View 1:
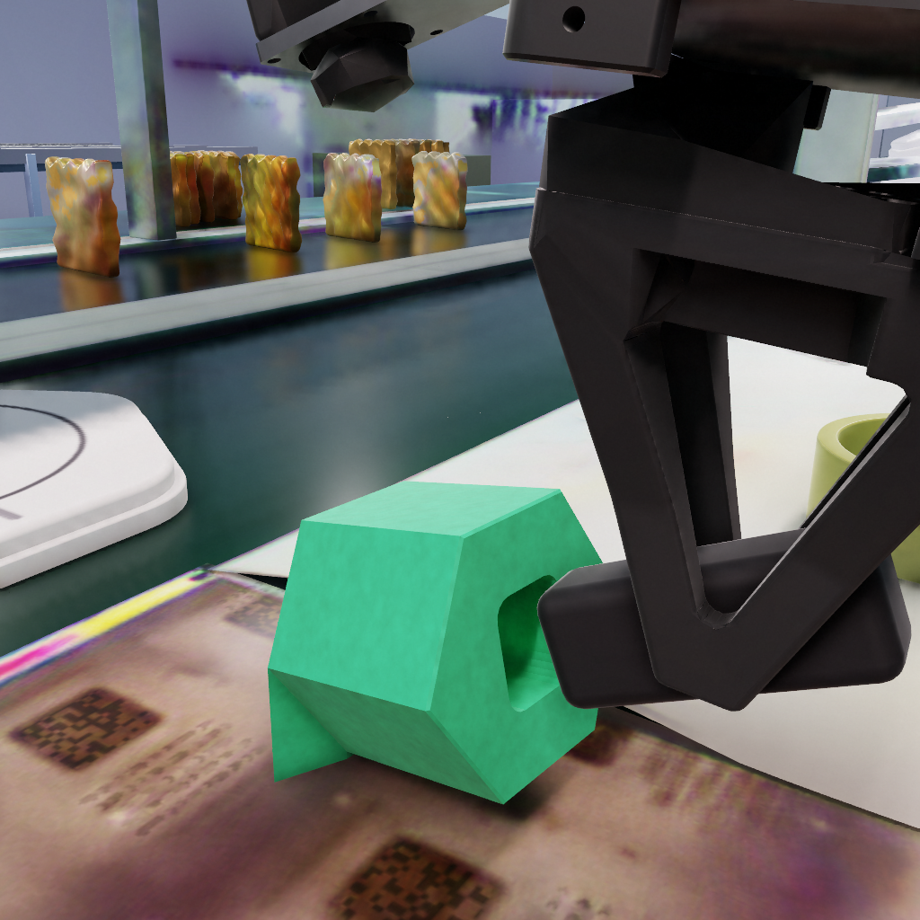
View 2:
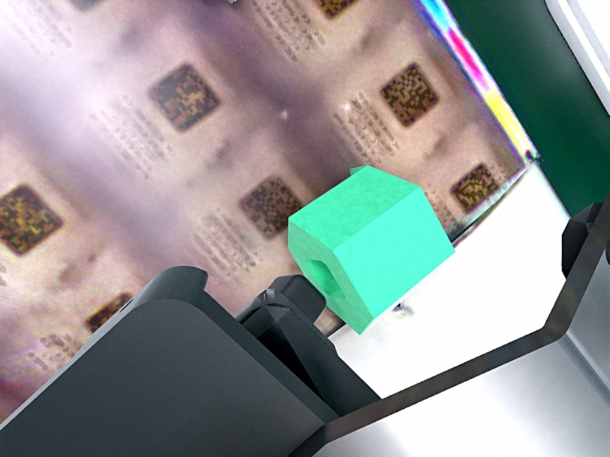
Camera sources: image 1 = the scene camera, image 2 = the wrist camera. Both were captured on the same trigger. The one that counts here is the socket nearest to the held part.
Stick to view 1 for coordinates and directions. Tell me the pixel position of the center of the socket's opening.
[534, 642]
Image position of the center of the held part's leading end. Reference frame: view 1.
[563, 638]
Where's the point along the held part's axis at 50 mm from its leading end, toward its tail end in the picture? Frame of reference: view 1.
[844, 601]
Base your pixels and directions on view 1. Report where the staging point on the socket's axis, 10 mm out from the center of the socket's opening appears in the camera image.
[577, 650]
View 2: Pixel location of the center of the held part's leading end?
[304, 286]
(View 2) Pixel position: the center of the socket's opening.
[324, 278]
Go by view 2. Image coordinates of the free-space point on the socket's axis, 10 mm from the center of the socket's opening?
[306, 292]
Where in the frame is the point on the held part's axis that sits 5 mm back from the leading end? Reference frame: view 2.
[297, 295]
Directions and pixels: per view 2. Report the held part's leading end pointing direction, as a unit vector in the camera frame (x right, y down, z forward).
[0.58, -0.69, 0.44]
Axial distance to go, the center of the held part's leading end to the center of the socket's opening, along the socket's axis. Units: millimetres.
10 mm
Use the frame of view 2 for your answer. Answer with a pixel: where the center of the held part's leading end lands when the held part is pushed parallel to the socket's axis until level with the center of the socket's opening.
[323, 271]
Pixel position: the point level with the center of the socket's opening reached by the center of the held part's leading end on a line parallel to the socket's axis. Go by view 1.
[519, 630]
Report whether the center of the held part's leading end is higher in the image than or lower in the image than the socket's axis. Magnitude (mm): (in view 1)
Higher, 2 mm
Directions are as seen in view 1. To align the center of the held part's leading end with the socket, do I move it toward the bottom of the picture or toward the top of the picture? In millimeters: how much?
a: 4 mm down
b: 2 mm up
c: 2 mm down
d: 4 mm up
c
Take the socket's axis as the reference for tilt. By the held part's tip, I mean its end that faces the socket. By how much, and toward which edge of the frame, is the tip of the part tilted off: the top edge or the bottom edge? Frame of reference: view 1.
15° toward the bottom edge
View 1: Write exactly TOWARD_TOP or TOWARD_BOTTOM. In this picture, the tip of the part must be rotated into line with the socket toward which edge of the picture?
TOWARD_TOP
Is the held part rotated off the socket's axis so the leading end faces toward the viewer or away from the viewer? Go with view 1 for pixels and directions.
Toward
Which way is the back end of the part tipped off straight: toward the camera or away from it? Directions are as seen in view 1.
The back end is tipped away from the camera.
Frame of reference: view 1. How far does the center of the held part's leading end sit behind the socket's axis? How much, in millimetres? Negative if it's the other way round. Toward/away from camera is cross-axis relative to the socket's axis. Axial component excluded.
-5
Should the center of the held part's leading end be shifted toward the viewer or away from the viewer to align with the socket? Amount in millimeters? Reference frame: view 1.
Away, 5 mm
